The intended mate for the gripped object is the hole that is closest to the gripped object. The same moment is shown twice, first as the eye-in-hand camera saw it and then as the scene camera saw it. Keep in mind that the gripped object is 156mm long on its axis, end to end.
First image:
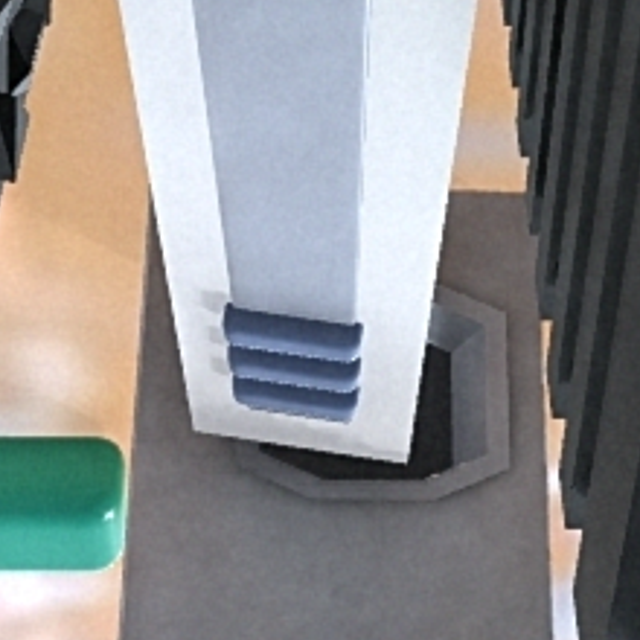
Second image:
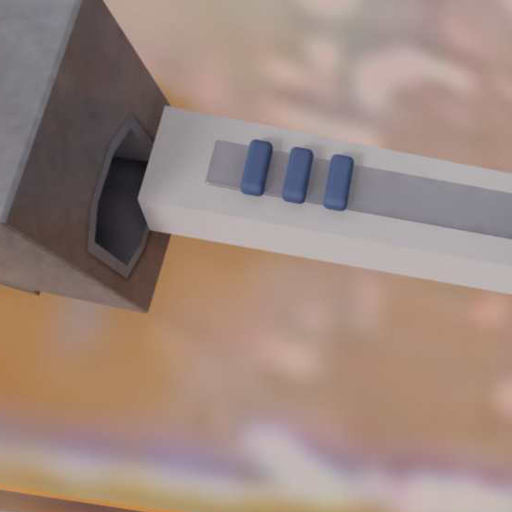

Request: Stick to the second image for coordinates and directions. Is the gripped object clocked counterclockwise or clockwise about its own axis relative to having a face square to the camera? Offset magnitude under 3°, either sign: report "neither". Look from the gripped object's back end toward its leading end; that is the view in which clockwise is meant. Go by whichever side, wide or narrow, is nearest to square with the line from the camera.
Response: Clockwise
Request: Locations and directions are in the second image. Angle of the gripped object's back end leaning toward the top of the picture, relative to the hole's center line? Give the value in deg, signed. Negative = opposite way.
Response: -1
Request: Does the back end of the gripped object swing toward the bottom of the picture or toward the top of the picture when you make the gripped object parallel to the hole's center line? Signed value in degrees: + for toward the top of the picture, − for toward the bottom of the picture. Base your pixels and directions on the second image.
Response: 1
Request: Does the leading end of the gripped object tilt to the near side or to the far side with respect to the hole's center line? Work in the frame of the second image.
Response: Near side
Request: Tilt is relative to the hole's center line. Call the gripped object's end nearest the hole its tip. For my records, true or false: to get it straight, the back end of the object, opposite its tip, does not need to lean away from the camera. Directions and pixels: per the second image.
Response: True
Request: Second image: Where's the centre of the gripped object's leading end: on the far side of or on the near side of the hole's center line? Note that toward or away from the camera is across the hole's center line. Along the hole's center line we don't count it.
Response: Far side
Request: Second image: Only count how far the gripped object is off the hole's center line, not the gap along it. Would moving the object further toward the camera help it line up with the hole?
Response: Yes
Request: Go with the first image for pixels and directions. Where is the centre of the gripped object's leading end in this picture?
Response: (309, 389)
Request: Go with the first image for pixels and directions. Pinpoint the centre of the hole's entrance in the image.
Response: (374, 386)
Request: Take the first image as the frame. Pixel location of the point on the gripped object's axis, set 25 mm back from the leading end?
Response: (306, 288)
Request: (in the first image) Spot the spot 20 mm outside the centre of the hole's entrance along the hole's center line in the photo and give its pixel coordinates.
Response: (397, 362)
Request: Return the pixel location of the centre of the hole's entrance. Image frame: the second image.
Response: (128, 199)
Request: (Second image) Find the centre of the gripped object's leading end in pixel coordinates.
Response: (157, 168)
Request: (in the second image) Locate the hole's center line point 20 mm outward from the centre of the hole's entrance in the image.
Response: (233, 217)
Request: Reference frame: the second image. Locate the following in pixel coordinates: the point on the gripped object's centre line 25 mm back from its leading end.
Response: (296, 194)
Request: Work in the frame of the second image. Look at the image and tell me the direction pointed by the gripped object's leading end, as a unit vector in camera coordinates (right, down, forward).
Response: [-0.99, -0.17, -0.02]
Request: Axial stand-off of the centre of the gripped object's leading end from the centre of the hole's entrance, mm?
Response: 4.0 mm
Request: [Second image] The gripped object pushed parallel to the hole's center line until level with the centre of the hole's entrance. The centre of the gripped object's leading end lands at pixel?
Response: (136, 165)
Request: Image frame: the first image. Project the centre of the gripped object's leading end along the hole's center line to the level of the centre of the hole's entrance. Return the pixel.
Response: (307, 393)
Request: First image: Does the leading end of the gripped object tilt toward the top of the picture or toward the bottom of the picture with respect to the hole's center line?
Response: Down
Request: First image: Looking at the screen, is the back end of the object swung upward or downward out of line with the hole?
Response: upward
